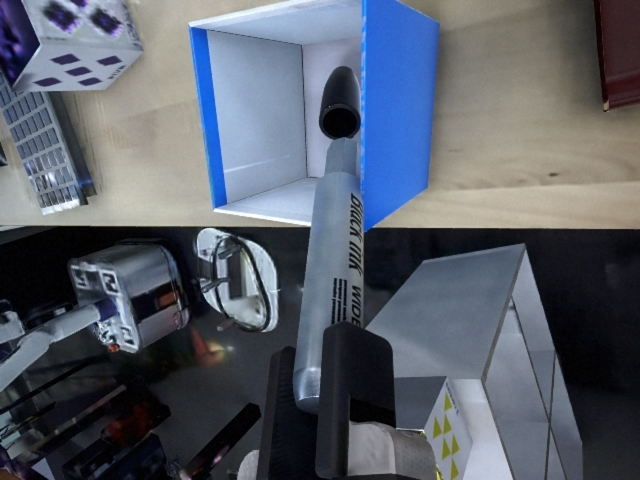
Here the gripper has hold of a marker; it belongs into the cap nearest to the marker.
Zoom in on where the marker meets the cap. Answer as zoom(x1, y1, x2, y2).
zoom(250, 80, 450, 280)
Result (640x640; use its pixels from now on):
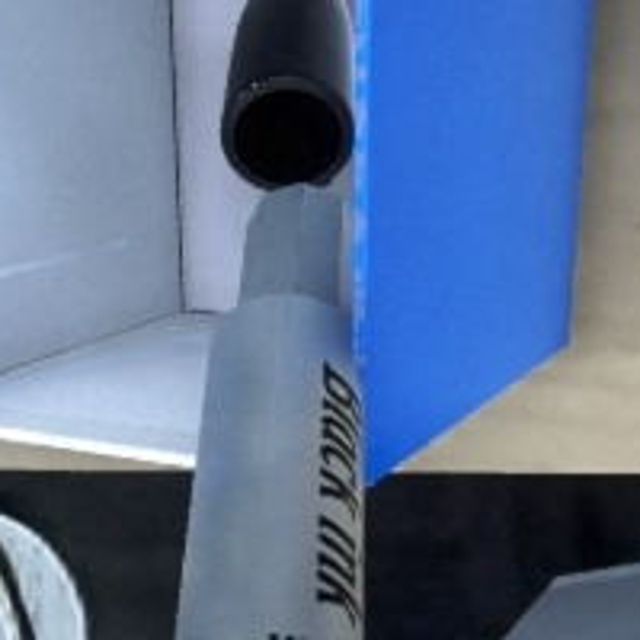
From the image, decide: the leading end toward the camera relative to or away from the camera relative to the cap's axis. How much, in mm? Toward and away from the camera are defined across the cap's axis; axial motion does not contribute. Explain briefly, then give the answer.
Leading end at [300, 228], cap at [287, 138]
Gap along the axis ≈ 22.7 mm
Pushed straight in, it lands at [305, 142]
Its miss has a component of 3.5 px away from the camera
Scale that way ≈ 5.38 px/mm
Offset = 3.5 / 5.38 = 0.7 mm
Final answer: away, 0.7 mm
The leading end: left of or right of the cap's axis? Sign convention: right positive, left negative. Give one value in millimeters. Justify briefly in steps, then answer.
Leading end at [300, 228], cap at [287, 138]
Gap along the axis ≈ 22.7 mm
Pushed straight in, it lands at [305, 142]
Its miss has a component of 18.4 px right
Scale that way ≈ 6.13 px/mm
Offset = 18.4 / 6.13 = 3.0 mm
Final answer: +3.0
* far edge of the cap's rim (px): [284, 185]
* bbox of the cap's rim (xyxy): [233, 88, 341, 184]
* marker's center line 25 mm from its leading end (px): [294, 338]
